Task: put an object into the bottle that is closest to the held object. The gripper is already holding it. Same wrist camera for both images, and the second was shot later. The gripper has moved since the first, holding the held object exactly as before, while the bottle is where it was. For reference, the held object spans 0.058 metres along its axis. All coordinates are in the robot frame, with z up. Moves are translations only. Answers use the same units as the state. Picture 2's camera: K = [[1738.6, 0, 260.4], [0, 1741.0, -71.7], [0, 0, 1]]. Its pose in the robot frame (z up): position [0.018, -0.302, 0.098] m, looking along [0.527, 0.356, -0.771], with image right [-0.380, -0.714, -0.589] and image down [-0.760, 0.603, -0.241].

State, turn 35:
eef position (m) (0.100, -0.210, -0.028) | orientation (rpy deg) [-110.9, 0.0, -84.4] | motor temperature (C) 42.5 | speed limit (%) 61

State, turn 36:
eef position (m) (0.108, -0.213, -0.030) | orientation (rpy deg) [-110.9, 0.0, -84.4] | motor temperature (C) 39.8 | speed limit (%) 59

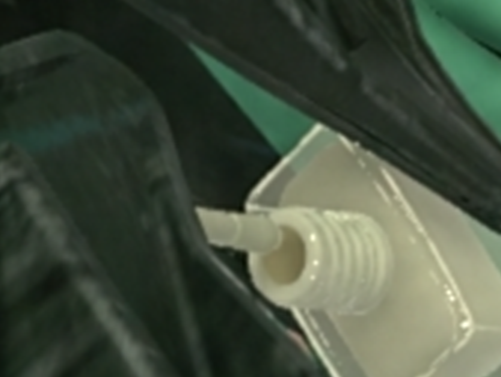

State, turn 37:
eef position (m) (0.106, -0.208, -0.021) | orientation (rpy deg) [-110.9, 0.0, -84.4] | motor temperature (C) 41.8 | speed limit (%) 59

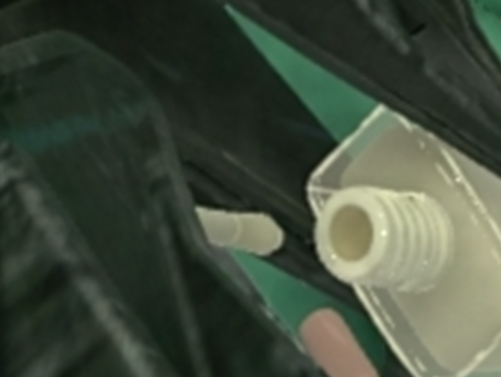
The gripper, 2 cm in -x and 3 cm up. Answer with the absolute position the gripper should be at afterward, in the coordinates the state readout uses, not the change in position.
(0.086, -0.208, 0.009)
